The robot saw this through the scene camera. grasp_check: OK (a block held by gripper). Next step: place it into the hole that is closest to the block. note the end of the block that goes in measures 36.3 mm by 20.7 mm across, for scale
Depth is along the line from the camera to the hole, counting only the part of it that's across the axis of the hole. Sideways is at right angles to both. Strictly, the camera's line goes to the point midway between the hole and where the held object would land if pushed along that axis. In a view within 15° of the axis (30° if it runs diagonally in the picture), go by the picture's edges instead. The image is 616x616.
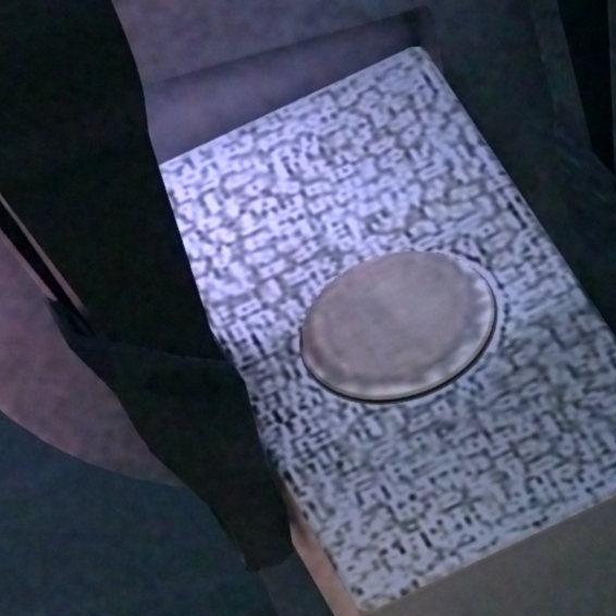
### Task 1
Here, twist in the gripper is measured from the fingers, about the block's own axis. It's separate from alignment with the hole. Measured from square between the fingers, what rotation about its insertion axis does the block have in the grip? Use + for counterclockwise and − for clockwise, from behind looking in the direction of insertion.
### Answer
8°
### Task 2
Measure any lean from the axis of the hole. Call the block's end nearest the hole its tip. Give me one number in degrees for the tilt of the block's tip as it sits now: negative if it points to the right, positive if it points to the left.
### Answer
+2°
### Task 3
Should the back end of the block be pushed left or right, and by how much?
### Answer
Left, 2°
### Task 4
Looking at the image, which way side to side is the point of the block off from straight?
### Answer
Left
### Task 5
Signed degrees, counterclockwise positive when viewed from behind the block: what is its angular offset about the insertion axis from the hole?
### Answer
+8
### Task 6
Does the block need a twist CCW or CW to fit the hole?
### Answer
It needs an 8° twist CW.
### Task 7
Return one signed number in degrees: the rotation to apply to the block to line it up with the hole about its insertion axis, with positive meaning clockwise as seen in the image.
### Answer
8
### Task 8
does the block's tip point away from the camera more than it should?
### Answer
no
